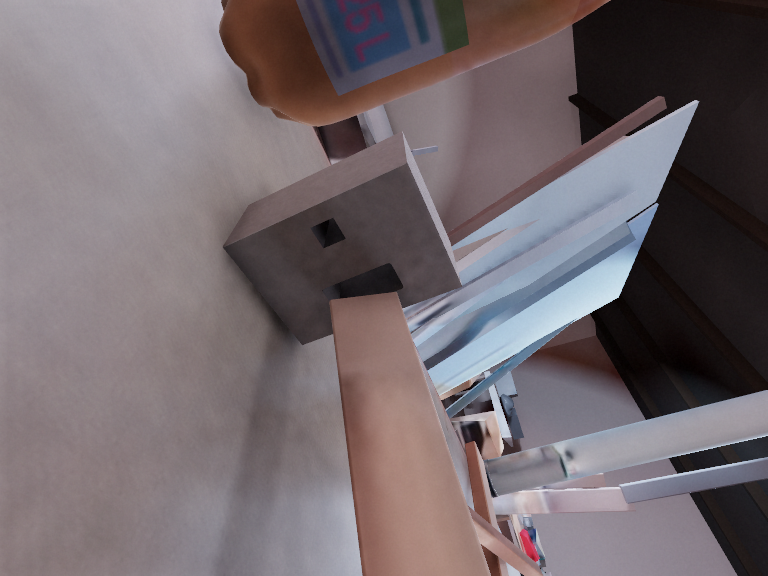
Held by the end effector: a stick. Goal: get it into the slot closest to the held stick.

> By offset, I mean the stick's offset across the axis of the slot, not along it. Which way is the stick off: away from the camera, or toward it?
away

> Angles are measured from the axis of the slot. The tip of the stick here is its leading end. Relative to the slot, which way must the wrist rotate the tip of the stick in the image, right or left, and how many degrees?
Right, 10 degrees

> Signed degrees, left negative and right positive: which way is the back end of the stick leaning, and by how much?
+10°

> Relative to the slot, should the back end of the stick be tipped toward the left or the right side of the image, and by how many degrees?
Toward the left side, 10 degrees

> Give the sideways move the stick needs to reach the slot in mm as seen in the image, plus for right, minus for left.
-0.9 mm

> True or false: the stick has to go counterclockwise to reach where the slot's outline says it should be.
True.
